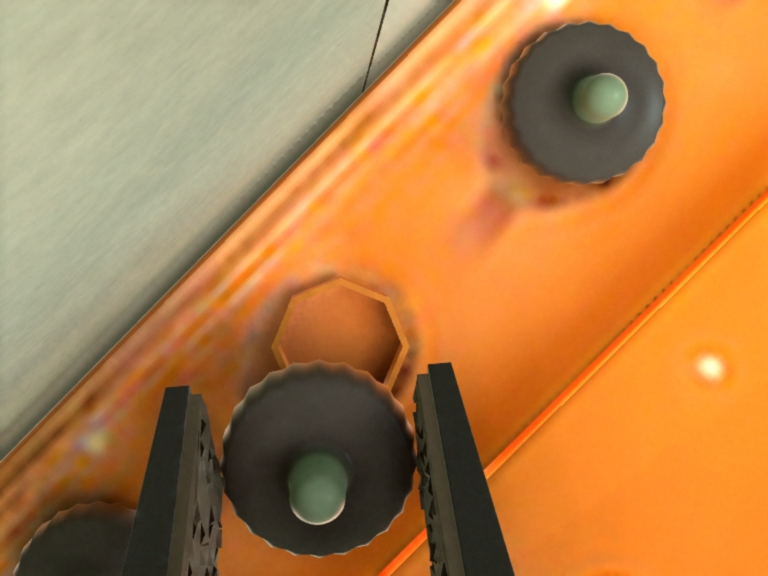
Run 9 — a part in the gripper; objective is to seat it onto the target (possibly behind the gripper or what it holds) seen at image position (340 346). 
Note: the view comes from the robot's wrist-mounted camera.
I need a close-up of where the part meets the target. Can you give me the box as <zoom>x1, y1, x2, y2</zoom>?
<zoom>150, 166, 560, 576</zoom>
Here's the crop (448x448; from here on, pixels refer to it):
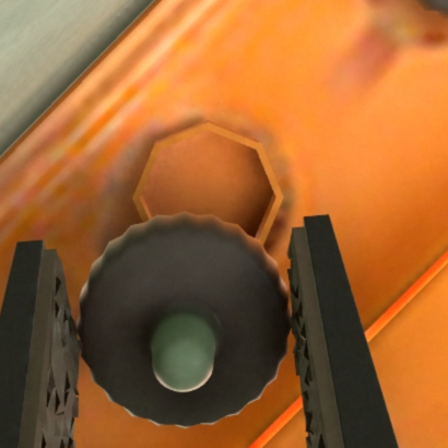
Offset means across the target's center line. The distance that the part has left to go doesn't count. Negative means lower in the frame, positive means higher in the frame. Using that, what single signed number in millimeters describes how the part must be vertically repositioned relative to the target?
+14.5 mm
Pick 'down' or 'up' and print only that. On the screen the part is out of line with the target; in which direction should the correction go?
up
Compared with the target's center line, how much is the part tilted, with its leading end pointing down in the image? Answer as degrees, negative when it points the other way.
-6
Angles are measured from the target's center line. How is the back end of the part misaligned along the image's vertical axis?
Tilted down
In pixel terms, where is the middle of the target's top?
(208, 197)
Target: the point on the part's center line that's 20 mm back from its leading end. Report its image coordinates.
(183, 358)
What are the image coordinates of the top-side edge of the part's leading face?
(184, 209)
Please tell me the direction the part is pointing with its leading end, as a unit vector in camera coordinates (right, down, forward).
[-0.05, -0.19, 0.98]
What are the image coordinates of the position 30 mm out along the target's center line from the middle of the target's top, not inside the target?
(209, 224)
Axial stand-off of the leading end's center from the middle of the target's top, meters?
Hard to tell from nearly end-on: roughly 0.0270 to 0.0490 m. A side view would help.
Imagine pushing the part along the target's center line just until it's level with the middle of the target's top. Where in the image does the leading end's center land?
(187, 268)
